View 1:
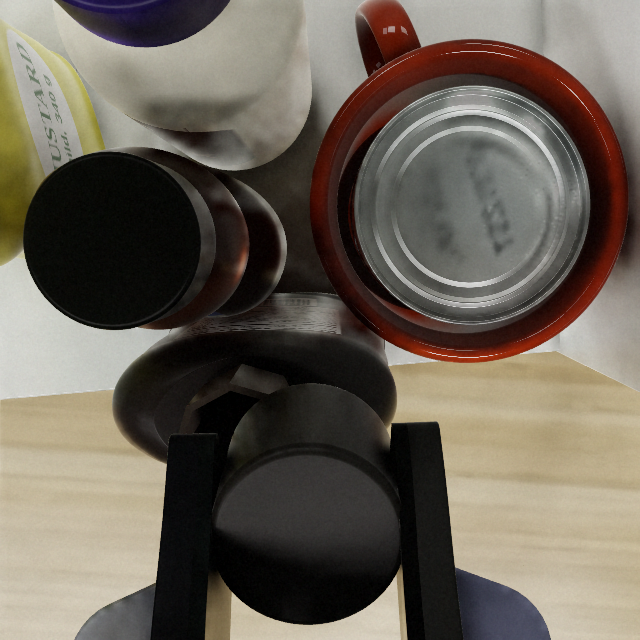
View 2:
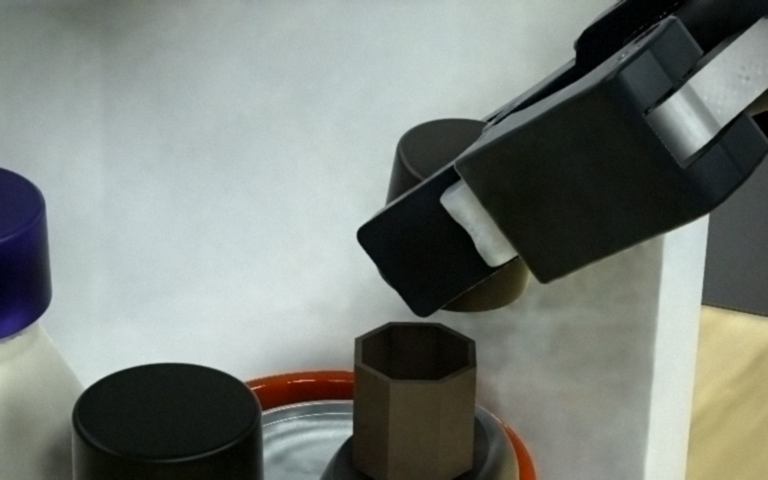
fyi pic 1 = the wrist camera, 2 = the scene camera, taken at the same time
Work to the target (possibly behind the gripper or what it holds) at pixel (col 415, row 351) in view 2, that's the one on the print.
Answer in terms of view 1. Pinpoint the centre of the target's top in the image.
[237, 446]
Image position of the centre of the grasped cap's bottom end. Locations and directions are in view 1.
[310, 463]
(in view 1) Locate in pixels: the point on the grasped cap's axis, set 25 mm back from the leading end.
[307, 532]
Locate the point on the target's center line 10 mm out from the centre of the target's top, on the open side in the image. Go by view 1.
[231, 461]
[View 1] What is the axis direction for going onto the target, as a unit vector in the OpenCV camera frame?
[0.00, -0.10, 0.99]
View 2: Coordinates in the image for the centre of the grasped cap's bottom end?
[451, 270]
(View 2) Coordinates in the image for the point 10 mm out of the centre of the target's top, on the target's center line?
[416, 306]
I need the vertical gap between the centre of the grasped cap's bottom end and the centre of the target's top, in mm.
11.1 mm
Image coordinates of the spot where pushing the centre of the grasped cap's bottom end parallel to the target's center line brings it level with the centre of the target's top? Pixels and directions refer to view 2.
[449, 319]
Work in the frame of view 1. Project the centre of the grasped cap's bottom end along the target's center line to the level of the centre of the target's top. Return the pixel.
[311, 446]
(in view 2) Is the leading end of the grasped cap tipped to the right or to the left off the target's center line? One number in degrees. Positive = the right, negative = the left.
-7
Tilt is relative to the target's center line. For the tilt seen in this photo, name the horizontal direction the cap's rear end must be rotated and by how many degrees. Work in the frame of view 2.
Left, 7°
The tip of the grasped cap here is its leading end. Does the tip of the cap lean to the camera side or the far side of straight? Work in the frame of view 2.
It leans to the far side, by 4°.
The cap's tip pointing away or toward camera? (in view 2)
away
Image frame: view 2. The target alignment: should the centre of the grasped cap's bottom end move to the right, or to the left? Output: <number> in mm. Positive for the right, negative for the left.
-6.6
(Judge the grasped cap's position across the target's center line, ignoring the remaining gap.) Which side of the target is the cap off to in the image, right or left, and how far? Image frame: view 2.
Right, 6.6 mm
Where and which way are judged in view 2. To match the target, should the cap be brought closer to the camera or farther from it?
Closer
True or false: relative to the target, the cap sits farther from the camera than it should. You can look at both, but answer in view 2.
True
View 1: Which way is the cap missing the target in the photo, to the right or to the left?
It's missing it to the right.
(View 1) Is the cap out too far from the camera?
No
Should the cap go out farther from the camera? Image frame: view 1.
Yes
